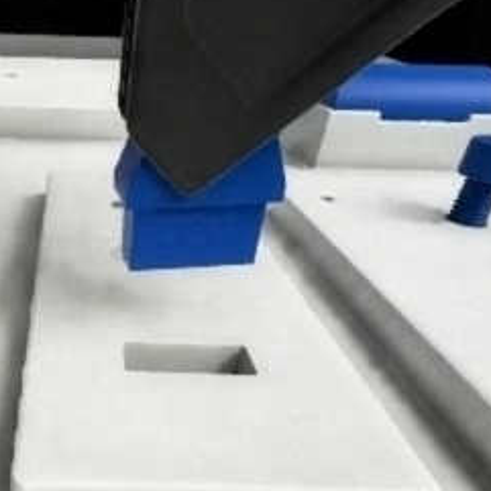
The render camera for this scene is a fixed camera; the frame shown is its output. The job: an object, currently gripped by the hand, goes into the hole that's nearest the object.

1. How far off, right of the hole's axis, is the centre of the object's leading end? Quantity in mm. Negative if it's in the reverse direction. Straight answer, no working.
-2.8

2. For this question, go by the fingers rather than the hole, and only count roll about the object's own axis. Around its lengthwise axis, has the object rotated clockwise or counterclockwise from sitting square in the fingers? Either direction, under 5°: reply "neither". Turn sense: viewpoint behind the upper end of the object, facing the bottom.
counterclockwise

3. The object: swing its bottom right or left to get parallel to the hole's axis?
left

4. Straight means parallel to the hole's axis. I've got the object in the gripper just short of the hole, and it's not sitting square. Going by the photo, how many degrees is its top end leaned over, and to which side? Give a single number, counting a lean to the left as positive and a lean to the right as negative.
2°

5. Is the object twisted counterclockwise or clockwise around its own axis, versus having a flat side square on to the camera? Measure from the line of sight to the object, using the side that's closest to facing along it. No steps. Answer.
counterclockwise

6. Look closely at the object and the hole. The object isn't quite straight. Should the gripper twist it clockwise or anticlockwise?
clockwise

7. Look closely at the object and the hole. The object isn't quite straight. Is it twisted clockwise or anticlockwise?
anticlockwise

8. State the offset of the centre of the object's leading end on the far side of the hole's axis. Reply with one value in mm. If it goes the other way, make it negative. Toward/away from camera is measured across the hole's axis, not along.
5.2

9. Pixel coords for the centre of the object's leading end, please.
(185,257)

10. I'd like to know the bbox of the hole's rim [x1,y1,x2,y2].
[120, 340, 258, 374]

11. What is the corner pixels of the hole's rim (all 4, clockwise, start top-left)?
(120,340), (244,344), (258,374), (124,370)

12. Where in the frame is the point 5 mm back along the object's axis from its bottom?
(190,225)

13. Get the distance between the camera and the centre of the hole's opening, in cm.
8.2 cm
